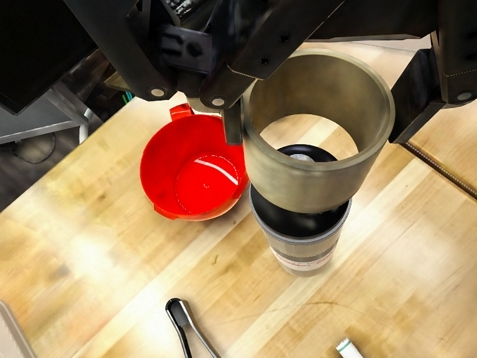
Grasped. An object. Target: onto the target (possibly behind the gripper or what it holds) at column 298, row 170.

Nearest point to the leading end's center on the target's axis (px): (297, 151)
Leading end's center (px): (304, 157)
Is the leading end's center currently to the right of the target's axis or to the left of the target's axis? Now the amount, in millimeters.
Right, 4.0 mm
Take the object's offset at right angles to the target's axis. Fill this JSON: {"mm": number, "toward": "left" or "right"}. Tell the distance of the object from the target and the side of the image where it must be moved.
{"mm": 4.0, "toward": "left"}
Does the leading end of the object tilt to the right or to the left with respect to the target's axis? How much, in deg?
Left, 5.9°
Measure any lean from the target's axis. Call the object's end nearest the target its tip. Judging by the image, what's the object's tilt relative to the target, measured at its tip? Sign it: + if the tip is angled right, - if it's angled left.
-5.9°
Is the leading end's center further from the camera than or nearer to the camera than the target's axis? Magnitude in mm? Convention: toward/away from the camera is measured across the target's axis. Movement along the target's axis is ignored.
Nearer, 3.4 mm
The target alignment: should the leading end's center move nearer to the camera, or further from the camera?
Further
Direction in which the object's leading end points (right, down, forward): [0.07, 0.44, 0.89]
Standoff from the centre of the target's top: 27.2 mm
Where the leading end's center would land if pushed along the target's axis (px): (305, 175)
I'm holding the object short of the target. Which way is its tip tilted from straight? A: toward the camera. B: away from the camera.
A
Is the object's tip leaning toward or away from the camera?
It's leaning toward the camera.
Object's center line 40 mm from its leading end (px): (313, 111)
